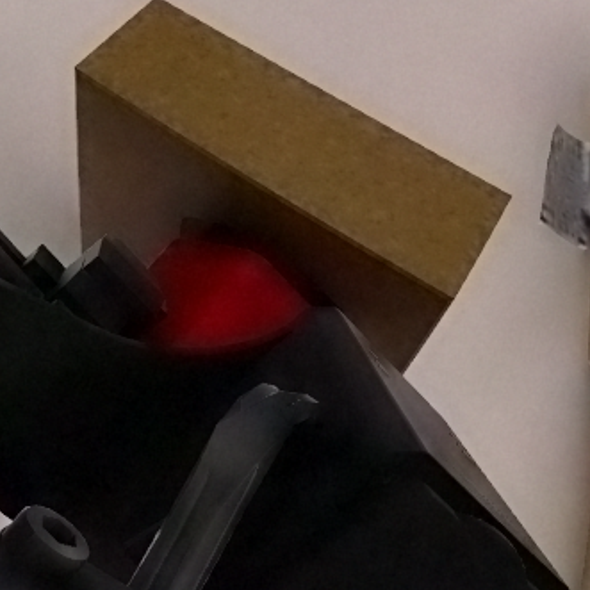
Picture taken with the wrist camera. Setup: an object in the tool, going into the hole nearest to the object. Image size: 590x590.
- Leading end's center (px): (245, 307)
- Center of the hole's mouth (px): (255, 293)
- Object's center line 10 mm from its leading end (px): (219, 340)
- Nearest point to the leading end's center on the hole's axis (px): (240, 312)
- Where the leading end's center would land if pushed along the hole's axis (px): (259, 288)

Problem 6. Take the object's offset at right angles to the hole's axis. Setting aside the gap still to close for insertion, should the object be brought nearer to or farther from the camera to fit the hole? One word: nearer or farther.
farther

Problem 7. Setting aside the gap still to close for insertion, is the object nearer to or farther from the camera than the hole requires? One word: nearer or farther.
nearer

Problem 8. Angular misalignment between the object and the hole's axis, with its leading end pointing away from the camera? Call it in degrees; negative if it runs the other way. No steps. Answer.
5

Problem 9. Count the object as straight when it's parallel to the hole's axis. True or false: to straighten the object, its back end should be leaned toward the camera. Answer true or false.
false

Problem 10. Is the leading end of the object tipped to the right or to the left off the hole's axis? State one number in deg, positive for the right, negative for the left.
-1
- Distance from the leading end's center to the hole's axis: 3 mm
